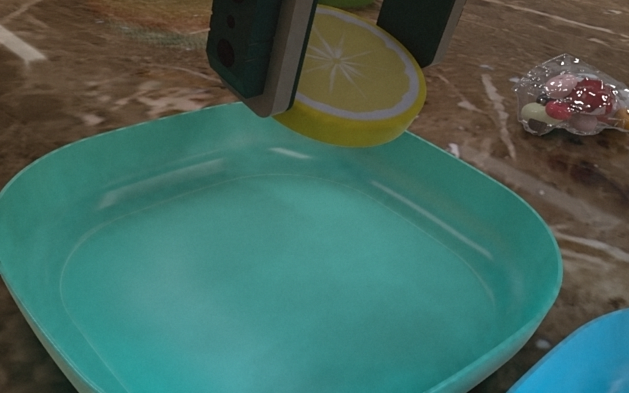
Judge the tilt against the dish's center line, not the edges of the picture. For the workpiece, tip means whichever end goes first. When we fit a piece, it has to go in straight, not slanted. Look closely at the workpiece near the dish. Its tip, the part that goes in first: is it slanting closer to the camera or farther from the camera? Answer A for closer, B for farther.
B
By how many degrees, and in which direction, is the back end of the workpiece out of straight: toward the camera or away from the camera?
14°, toward the camera
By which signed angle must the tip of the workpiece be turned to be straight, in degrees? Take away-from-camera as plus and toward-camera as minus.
-14°
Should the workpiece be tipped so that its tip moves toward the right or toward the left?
Its tip should move toward the right.
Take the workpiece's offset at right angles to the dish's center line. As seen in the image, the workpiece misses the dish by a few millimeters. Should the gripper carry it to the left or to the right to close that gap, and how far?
To the left, 9 mm
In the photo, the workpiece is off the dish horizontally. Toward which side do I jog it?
The left side
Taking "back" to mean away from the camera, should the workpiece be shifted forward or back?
forward
